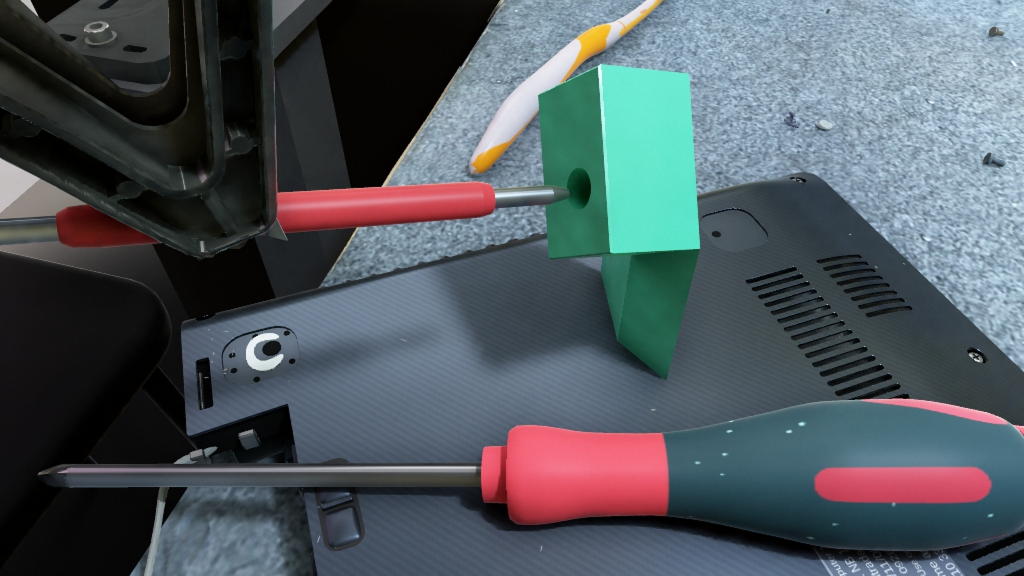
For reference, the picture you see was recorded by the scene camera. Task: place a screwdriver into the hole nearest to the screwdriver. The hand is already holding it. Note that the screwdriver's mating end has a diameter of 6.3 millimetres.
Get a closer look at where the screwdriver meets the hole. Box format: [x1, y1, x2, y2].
[420, 120, 630, 330]
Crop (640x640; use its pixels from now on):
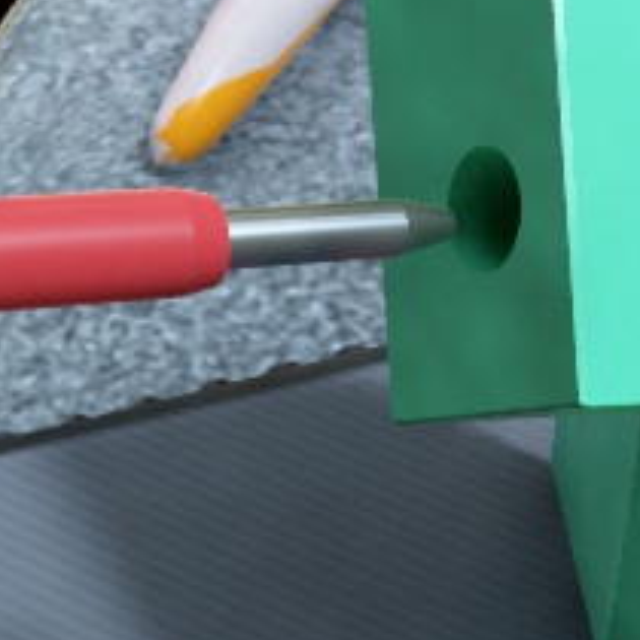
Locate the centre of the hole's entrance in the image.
(483, 209)
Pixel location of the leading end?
(449, 224)
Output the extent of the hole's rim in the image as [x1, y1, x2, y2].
[447, 144, 521, 274]
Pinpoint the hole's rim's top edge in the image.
(484, 144)
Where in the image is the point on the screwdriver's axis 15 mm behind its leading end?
(234, 238)
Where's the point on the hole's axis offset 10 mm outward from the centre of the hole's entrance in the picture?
(353, 209)
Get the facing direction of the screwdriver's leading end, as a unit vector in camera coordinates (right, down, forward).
[0.90, -0.11, 0.42]
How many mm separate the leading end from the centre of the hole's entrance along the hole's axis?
4.6 mm
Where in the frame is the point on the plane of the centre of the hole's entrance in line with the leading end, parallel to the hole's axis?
(508, 224)
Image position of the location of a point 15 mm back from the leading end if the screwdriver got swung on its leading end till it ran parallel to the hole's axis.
(241, 224)
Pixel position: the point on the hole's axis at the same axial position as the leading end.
(424, 209)
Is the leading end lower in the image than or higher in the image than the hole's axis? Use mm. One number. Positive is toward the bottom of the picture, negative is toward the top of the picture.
0.9
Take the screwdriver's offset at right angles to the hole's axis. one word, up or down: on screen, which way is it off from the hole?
down
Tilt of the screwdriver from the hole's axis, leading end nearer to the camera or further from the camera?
Nearer
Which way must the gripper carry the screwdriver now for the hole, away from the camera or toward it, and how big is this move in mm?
Away from the camera, 2.8 mm.
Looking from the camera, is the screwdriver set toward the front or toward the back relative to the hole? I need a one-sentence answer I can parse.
It is set toward the front.
